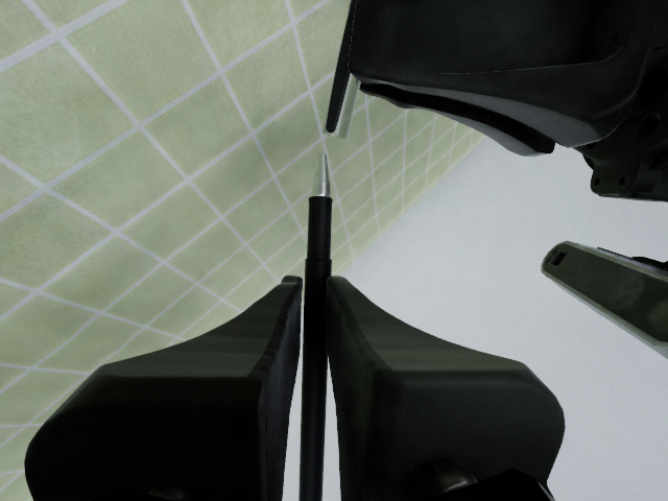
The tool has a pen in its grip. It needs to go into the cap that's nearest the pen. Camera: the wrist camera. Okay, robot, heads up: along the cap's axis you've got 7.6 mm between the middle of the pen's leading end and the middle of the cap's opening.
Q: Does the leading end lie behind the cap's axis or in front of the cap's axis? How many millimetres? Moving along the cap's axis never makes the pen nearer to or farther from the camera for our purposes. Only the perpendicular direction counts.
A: Can't tell exactly from this view: probably between 17.0 mm in front and 2.0 mm in front. I'd look again from closer, or from another side.
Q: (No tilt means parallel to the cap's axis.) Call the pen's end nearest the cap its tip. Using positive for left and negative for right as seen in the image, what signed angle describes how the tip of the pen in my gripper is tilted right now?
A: 10.6°
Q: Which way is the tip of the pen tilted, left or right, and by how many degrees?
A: Left, 10.6 degrees
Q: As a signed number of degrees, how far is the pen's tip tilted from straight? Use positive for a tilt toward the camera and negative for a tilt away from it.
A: -16.0°
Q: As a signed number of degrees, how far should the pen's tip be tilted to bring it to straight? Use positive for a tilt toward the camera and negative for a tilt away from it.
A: +16.0°
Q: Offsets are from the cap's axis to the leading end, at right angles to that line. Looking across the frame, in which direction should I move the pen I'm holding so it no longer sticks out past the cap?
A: To the right.
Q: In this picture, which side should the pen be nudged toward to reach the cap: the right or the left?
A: It should be nudged toward the right.
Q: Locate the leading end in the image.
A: [322, 154]
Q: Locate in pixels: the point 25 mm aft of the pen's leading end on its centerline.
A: [319, 225]
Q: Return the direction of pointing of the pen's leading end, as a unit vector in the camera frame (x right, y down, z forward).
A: [0.03, -1.00, 0.01]
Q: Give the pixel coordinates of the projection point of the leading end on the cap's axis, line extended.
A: [329, 157]
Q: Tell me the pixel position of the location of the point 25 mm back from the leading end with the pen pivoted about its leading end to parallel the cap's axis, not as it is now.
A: [307, 223]
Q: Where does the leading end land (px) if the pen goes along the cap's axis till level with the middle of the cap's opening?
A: [326, 132]
